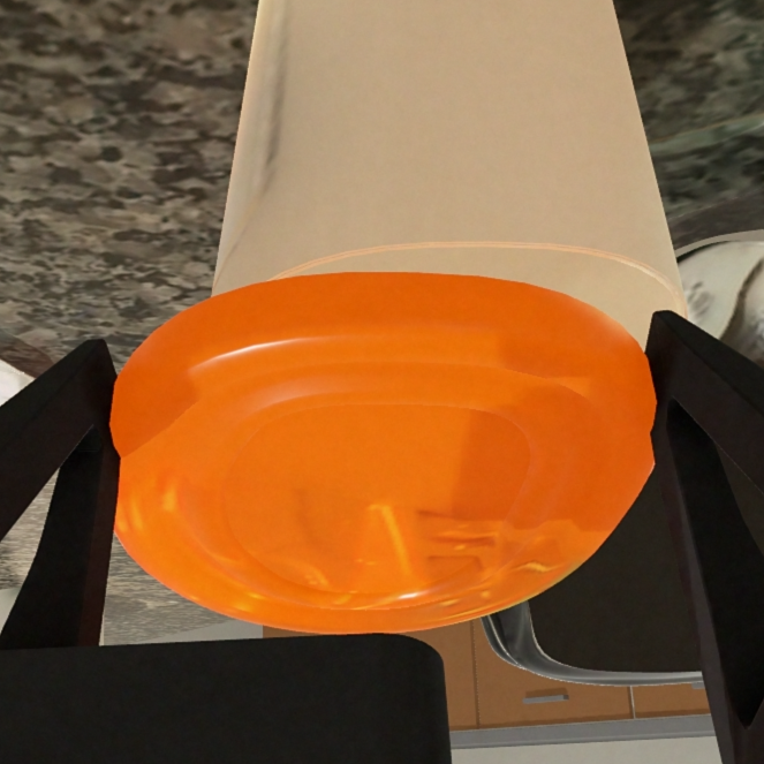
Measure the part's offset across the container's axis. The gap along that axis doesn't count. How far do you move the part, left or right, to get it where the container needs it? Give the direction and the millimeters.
12.8 mm right
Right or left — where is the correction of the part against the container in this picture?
Right
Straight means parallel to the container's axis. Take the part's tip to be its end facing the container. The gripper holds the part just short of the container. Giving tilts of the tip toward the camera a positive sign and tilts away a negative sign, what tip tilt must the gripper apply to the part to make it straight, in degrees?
+10.5°
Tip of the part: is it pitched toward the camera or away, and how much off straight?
Away, 10.5°
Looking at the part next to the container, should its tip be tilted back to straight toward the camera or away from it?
Its tip should be tilted back toward the camera.
